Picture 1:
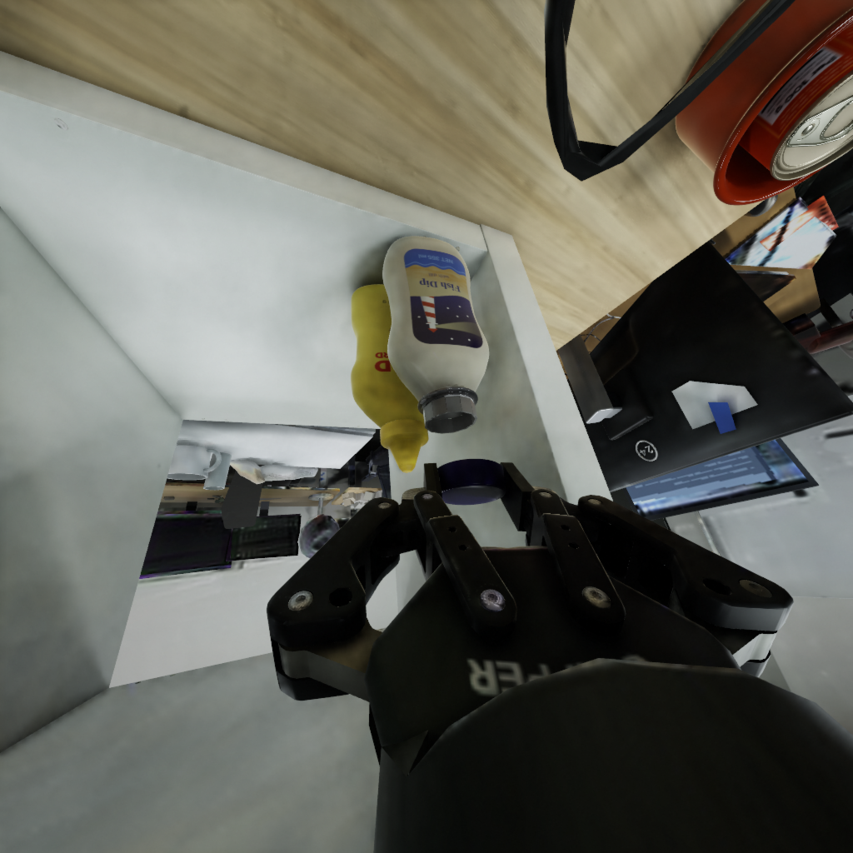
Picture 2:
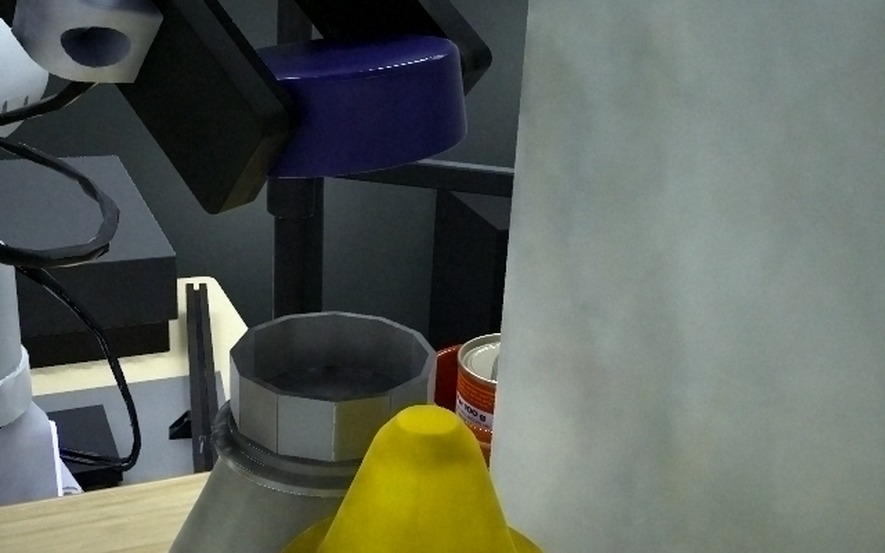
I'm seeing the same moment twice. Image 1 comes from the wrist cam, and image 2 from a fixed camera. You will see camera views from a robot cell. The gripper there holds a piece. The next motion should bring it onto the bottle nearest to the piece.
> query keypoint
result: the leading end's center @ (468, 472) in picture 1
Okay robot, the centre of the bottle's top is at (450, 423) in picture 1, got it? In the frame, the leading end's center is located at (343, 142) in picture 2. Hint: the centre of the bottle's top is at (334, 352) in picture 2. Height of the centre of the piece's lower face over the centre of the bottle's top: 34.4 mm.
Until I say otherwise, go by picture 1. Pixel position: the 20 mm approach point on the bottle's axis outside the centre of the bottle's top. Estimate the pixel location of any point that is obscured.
(455, 452)
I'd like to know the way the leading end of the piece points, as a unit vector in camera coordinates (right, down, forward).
[-0.02, -0.86, 0.51]
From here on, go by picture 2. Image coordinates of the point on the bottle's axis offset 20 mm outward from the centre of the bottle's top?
(337, 239)
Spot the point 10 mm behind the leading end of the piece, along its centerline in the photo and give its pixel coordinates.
(335, 80)
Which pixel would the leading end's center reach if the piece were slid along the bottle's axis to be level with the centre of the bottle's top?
(338, 337)
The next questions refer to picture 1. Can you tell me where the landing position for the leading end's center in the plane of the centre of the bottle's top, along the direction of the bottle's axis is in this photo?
(458, 420)
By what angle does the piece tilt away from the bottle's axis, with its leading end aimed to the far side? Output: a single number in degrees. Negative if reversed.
7
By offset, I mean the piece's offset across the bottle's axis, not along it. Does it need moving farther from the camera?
Yes.
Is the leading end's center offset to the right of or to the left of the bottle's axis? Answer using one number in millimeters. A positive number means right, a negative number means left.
5.3
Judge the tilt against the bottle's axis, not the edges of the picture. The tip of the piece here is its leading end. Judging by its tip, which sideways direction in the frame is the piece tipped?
Right
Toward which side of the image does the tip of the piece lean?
Right
